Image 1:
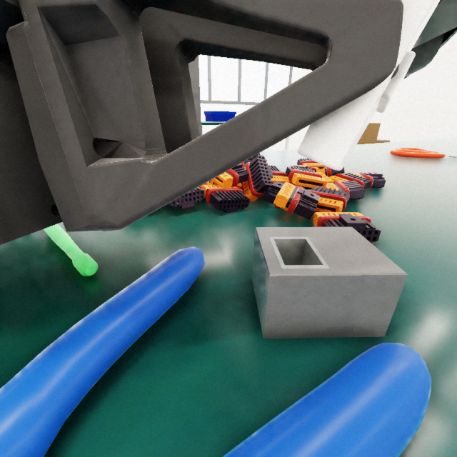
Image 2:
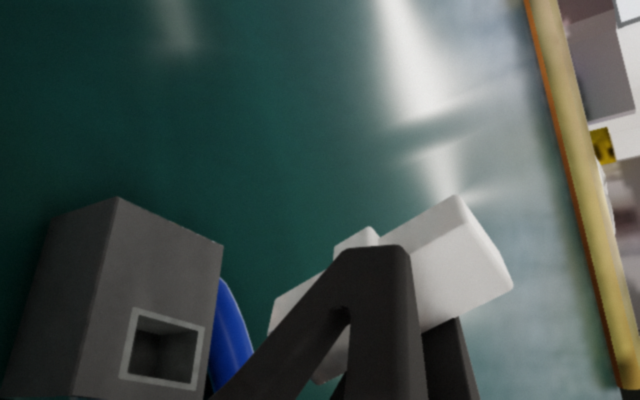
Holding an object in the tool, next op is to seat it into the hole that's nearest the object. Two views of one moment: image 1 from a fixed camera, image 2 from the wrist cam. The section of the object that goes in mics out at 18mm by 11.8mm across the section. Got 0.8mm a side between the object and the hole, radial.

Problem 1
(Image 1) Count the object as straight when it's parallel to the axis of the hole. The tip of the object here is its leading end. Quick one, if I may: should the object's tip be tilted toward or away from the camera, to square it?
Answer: Away
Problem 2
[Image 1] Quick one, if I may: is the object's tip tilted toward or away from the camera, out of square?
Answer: Toward
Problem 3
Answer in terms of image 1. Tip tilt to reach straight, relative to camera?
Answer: 7° away from the camera.
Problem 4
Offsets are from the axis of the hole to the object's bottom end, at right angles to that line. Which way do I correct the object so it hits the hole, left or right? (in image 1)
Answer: left
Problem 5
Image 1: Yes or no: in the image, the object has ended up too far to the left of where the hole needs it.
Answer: No
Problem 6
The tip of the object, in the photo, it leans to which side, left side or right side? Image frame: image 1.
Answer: left
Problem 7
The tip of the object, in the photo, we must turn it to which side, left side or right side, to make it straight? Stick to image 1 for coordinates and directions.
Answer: right
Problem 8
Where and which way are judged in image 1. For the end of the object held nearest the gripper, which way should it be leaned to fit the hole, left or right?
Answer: left
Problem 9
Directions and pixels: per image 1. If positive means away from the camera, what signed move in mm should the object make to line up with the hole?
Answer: +6.4 mm
